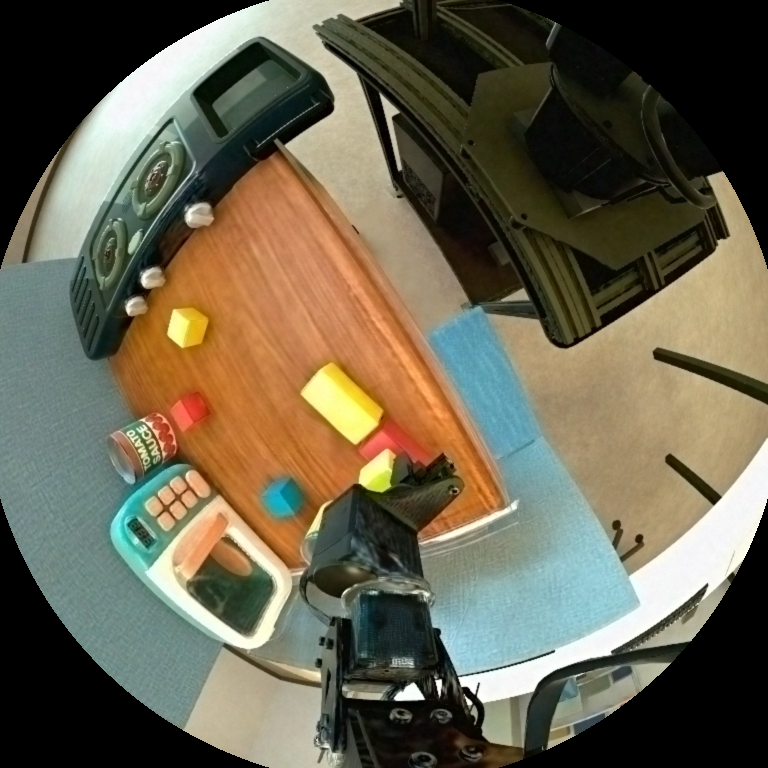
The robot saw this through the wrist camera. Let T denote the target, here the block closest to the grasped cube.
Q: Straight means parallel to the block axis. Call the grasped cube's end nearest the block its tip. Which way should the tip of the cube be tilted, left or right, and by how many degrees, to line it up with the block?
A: Right, 7 degrees
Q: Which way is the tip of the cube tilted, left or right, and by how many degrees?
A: Left, 7 degrees
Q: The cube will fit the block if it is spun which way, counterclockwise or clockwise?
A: counterclockwise
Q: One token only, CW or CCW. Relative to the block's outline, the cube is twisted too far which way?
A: CW
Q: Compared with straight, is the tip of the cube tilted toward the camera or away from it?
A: The tip is tilted 4° away from the camera.
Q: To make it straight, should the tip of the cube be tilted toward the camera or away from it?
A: The tip should be tilted 4° toward the camera.
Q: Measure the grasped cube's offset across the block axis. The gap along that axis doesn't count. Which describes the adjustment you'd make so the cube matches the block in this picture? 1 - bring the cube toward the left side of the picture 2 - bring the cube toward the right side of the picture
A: 2
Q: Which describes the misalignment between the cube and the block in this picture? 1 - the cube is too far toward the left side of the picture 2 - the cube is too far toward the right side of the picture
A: 1
